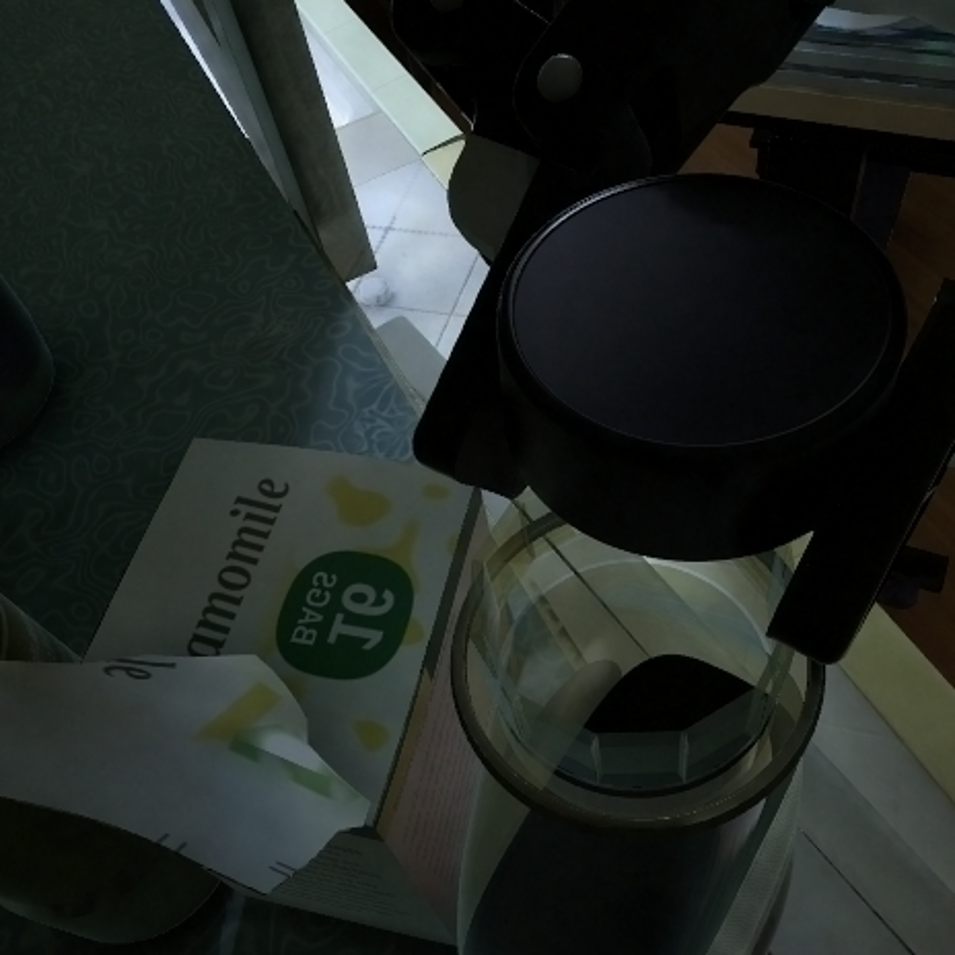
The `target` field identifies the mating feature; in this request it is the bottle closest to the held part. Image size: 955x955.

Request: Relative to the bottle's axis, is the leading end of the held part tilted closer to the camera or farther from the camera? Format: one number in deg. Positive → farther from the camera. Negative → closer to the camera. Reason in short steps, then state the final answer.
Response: If it were straight, the held part would be seen about 40° from end-on
It's seen about 40° from end-on
Its back end leans 40 - 40 = 0°
Answer: 0

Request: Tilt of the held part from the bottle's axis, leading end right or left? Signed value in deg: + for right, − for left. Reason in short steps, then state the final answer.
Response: Leading end at (687, 405)
10 mm back along its center line: (692, 342)
If it were straight, that would be at (689, 341)
The difference has a component of 2.2 px right
At about 9.98 px/mm, that's 2.2 / 9.98 = 0.2 mm
Its back end leans asin(0.2 / 10) = 1° that way, so its leading end points left
Answer: -1

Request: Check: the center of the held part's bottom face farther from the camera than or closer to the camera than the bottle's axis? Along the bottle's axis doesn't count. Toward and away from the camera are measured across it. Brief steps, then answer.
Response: Leading end at (687, 405), bottle at (629, 587)
Gap along the axis ≈ 4.9 mm
Pushed straight on, it lands at (685, 432)
Its miss has a component of 155.2 px farther from the camera
Scale that way ≈ 7.57 px/mm
Offset = 155.2 / 7.57 = 20.5 mm
Answer: farther
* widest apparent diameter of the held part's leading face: 374 px
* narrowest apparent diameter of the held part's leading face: 287 px
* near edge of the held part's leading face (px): (688, 564)
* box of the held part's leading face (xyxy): [505, 276, 879, 564]
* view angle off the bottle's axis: 29°
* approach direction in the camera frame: [0.12, 0.55, 0.83]
